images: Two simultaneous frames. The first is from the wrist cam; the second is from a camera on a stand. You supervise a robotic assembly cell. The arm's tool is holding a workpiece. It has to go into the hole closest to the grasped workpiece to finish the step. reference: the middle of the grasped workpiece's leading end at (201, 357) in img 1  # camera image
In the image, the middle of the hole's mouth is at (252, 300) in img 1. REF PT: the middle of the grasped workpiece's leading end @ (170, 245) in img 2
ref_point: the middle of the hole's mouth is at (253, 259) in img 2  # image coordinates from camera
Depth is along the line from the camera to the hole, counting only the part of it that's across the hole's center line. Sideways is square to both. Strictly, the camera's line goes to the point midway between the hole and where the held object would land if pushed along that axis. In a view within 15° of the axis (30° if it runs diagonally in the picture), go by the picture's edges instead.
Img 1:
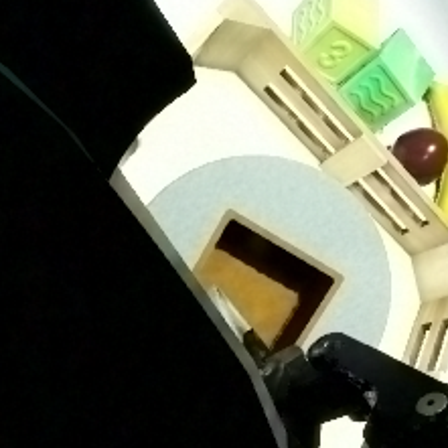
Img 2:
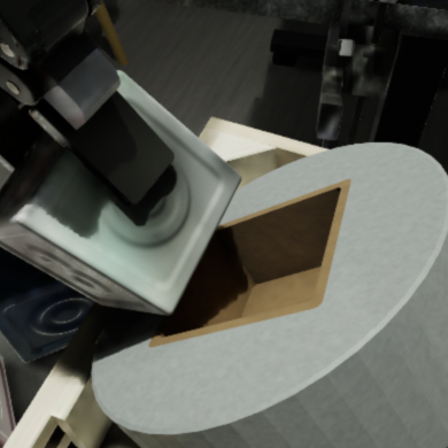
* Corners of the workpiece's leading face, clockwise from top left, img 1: (117, 350), (215, 281), (280, 364), (190, 422)
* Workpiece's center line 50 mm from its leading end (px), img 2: (50, 161)
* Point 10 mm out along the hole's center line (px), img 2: (238, 236)
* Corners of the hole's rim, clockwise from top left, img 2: (214, 231), (341, 186), (312, 300), (158, 338)
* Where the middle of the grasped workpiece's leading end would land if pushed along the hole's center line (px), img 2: (187, 266)
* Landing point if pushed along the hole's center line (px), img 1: (202, 350)
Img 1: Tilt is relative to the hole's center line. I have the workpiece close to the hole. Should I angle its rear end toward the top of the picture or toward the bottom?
Top
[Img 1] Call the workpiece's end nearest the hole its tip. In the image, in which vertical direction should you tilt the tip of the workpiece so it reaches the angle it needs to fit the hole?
Down
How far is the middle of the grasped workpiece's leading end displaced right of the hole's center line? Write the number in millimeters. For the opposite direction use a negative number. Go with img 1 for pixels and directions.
-24.1
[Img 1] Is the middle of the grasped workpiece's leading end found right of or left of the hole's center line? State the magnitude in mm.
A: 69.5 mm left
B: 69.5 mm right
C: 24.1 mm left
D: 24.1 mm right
C
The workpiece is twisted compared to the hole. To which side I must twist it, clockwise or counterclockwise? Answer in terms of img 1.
Counterclockwise
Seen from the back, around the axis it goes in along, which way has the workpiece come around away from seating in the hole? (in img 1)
Clockwise
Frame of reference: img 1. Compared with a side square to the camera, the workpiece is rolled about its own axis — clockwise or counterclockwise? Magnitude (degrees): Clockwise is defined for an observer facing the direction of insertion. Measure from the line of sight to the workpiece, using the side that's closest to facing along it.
Counterclockwise, 26.3 degrees
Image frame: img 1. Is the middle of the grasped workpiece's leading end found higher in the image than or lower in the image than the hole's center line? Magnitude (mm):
Lower, 24.2 mm
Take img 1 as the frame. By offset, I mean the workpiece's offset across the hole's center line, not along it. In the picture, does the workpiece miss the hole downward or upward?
It misses downward in the picture.
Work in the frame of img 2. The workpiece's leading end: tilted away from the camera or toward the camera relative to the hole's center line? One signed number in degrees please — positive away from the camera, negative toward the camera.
+4.7
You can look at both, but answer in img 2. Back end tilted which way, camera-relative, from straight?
Toward the camera.
